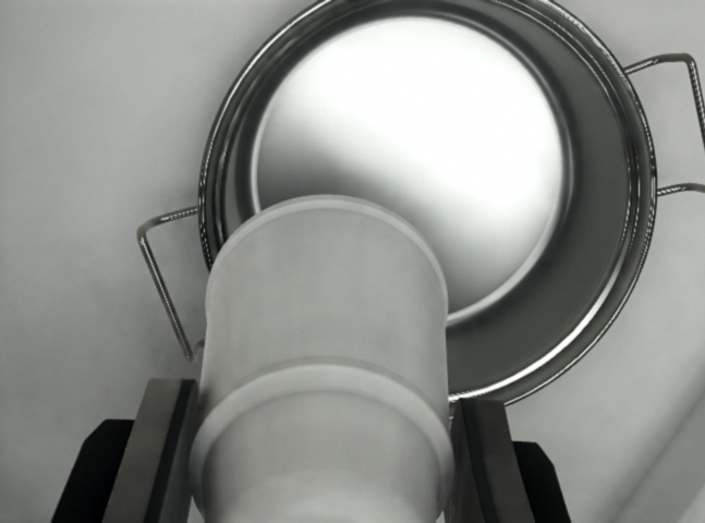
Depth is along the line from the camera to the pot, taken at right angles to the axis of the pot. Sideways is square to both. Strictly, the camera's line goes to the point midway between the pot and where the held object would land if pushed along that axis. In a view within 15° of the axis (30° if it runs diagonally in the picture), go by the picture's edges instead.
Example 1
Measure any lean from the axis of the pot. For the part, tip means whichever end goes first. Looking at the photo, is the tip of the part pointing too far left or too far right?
It's pointing too far right.

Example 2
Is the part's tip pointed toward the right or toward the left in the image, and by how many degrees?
Toward the right, 8°

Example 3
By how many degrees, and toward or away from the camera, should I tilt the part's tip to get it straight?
8 degrees, away from the camera.

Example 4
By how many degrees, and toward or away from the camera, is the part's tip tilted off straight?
8 degrees, toward the camera.

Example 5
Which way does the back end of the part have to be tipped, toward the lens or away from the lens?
Toward the lens

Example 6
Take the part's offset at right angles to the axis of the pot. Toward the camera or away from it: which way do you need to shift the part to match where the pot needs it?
Toward

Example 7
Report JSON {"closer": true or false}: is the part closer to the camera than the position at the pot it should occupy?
{"closer": false}

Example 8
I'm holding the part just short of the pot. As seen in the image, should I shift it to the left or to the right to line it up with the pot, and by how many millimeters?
To the right, 27.2 mm

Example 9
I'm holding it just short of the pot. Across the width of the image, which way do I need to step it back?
To the right.
